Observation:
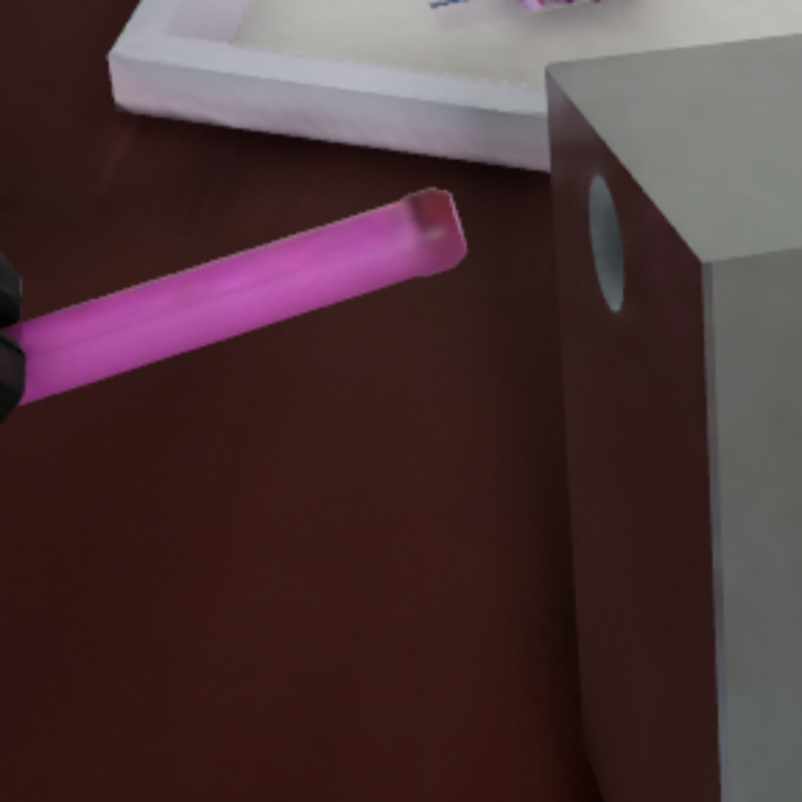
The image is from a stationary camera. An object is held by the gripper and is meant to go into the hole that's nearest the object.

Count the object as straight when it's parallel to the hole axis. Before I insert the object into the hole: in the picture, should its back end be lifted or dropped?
Lifted
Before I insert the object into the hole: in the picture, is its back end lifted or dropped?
Dropped
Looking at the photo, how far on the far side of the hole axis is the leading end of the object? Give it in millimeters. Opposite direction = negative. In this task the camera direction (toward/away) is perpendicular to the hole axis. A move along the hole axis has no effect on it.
1.9
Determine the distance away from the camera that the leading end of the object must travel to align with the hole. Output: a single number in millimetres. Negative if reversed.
-1.9
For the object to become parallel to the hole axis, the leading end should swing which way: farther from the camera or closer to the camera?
farther
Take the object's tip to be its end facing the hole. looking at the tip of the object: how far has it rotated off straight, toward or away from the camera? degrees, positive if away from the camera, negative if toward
-11°
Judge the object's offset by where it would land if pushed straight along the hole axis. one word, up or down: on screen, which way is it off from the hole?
up
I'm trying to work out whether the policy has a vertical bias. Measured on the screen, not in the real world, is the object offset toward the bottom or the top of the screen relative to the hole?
Top
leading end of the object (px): (458, 222)
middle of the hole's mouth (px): (605, 243)
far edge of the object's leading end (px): (460, 221)
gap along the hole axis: 13.4 mm
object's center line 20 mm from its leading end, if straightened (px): (240, 253)
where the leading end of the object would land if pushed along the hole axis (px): (596, 202)
